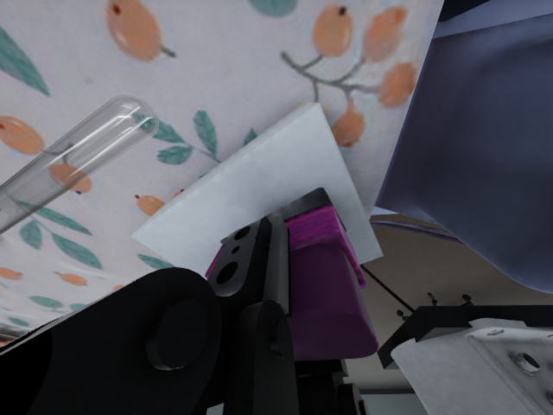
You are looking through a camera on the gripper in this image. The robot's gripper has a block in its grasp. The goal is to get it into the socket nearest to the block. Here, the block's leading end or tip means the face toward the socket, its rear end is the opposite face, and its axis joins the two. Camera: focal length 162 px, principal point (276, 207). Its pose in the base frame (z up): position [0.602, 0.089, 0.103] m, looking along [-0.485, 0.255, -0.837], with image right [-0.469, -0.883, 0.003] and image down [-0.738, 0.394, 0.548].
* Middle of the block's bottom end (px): (283, 248)
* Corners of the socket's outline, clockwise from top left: (218, 241), (322, 185), (347, 232), (254, 272)
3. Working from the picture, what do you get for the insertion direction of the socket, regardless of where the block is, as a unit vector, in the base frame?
[0.00, 0.00, -1.00]
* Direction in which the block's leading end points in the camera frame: [0.13, -0.52, 0.85]
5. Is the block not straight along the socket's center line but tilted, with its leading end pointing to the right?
Yes
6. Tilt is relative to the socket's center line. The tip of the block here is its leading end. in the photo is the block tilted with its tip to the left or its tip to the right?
right
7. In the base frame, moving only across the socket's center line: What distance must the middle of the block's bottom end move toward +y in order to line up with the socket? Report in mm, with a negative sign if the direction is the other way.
0.5
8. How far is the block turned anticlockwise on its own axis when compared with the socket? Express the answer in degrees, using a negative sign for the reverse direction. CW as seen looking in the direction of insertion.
-2
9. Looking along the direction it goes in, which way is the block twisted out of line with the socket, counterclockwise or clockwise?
It's twisted 2° clockwise out of line.
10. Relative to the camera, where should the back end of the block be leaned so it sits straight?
Away from the camera
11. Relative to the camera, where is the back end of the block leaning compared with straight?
Toward the camera
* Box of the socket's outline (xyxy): [218, 185, 347, 272]
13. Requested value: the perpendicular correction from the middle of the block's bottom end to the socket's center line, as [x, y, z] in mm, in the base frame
[-0.2, 0.5, 0.0]
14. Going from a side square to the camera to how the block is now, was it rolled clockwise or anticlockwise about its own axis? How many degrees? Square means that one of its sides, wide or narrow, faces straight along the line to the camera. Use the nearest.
Anticlockwise, 35°
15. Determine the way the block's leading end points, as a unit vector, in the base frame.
[-0.09, -0.10, -0.99]
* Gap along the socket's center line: 9.3 mm
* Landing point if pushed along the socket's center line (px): (282, 236)
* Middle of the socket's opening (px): (282, 236)
